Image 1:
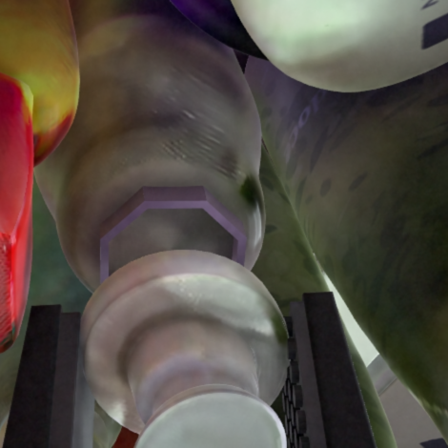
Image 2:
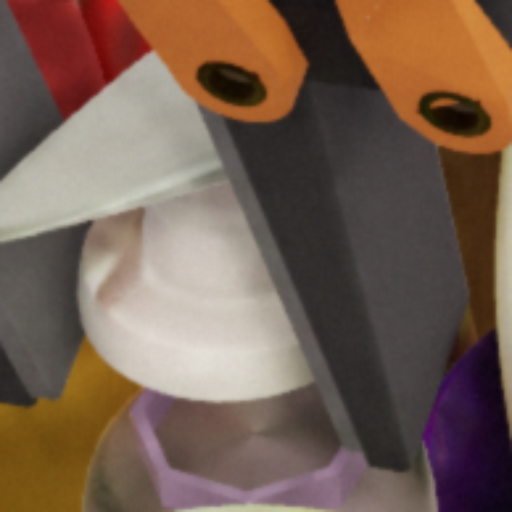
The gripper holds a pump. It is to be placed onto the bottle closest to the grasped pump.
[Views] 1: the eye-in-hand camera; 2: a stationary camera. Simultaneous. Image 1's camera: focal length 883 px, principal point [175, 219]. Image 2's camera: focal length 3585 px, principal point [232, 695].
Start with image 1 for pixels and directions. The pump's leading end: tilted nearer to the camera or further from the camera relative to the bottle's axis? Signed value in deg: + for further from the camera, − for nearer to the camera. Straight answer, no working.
+2

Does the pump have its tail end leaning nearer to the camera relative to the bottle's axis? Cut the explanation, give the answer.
Yes

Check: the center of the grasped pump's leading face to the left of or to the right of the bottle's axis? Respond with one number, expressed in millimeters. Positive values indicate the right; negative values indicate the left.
-0.5

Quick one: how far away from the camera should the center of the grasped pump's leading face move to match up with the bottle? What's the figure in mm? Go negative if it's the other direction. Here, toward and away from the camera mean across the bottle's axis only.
-1.6

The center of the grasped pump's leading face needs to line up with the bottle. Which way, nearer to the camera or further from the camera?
Nearer

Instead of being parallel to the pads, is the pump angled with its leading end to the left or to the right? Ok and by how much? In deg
Left, 4°
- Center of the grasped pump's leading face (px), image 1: [179, 334]
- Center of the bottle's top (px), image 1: [173, 264]
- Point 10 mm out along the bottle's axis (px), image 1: [178, 298]
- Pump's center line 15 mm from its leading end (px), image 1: [189, 397]
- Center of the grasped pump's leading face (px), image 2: [231, 303]
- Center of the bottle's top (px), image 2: [254, 410]
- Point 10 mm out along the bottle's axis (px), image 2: [246, 342]
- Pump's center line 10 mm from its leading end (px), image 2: [224, 227]
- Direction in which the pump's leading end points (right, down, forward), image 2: [0.07, 0.67, 0.74]
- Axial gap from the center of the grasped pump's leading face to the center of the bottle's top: 17.0 mm
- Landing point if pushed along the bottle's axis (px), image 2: [245, 420]
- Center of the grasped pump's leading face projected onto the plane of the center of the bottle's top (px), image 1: [171, 272]

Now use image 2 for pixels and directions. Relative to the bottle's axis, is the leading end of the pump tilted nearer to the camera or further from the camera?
Nearer

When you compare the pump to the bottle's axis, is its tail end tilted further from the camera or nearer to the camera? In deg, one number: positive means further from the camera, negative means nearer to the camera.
+2
